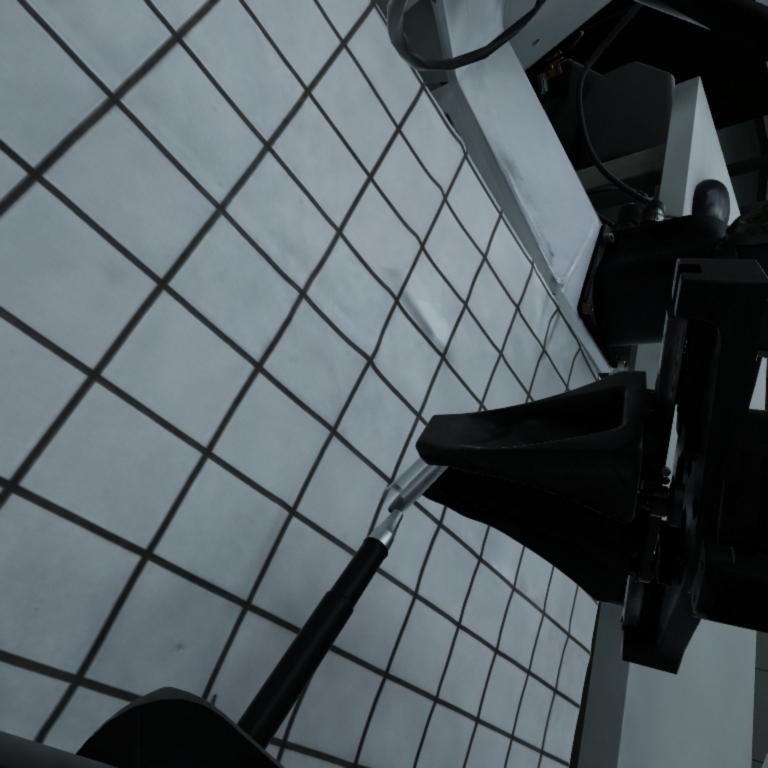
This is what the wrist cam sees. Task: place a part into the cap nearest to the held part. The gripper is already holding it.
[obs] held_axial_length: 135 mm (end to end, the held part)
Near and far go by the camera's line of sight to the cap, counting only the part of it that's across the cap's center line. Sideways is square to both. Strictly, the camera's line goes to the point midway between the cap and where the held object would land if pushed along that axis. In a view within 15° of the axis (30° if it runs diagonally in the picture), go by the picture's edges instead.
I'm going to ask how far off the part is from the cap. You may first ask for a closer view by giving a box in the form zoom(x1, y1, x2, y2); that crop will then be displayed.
zoom(350, 470, 460, 580)
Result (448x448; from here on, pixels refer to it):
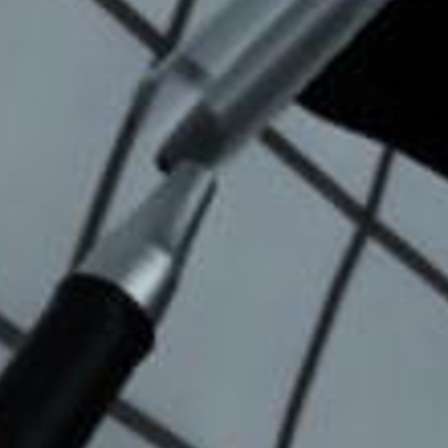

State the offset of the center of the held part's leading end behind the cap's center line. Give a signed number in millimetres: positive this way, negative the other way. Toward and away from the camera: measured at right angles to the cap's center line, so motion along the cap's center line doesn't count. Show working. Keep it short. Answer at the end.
Leading end at (198, 174), cap at (179, 128)
Gap along the axis ≈ 1.0 mm
Pushed straight in, it lands at (205, 167)
Its miss has a component of 8.5 px away from the viewer
Scale that way ≈ 7.39 px/mm
Offset = 8.5 / 7.39 = 1.2 mm
So: 1.2

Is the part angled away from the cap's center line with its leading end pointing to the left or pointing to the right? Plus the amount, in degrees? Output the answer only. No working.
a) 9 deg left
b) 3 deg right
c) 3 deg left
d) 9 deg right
a

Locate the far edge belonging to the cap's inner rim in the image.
(156, 151)

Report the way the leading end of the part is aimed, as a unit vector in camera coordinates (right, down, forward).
[0.47, -0.52, 0.71]

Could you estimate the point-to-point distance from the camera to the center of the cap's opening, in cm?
18.8 cm

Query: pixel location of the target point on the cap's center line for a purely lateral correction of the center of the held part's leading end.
(172, 135)
